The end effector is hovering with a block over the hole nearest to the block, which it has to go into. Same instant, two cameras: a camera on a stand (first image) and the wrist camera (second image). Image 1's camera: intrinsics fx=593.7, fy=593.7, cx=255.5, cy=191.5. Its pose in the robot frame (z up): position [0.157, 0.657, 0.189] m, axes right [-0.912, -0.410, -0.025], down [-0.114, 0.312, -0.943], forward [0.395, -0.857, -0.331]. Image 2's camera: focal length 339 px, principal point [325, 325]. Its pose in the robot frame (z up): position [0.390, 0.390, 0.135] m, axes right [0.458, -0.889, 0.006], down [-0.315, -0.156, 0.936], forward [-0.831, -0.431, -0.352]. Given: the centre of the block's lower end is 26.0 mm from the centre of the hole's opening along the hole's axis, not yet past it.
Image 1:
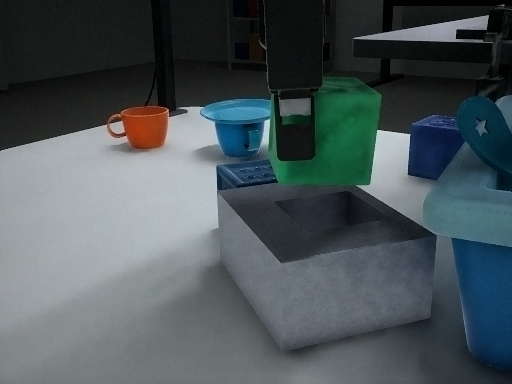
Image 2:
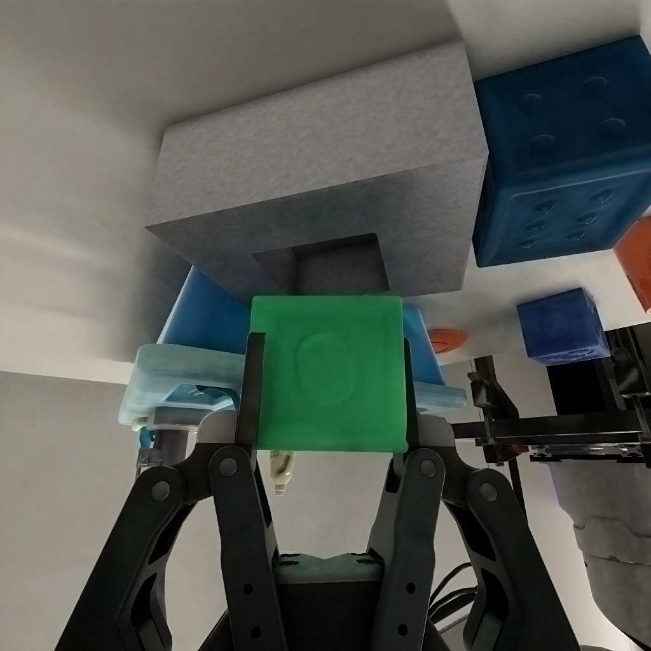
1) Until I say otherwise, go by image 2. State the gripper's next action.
Tilt the block's back end 4.2° towards the camera, pivoting on its leading end. Roll it 13.7° counterclockwise, as seen from its back end. Move the block 8.8 mm away from the camera. Then push it straight in.
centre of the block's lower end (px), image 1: [315, 170]
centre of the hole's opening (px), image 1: [329, 209]
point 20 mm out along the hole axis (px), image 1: [330, 179]
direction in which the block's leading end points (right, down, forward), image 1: [-0.05, 0.94, 0.35]
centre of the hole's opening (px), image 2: [327, 274]
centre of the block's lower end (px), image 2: [328, 317]
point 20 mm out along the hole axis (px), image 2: [327, 312]
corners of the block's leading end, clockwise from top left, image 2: [251, 294], [402, 294], [383, 333], [277, 332]
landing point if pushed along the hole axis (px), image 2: [328, 265]
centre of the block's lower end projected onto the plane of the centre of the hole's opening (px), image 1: [315, 210]
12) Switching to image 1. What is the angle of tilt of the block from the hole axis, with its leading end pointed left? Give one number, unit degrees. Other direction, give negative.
4.3
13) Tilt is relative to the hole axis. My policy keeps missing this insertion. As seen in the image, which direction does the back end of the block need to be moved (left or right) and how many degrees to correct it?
Left, 4.3 degrees
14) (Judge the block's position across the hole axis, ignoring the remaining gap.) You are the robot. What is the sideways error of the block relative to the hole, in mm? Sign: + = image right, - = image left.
-8.8 mm
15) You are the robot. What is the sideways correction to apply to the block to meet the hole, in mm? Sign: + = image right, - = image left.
+8.8 mm
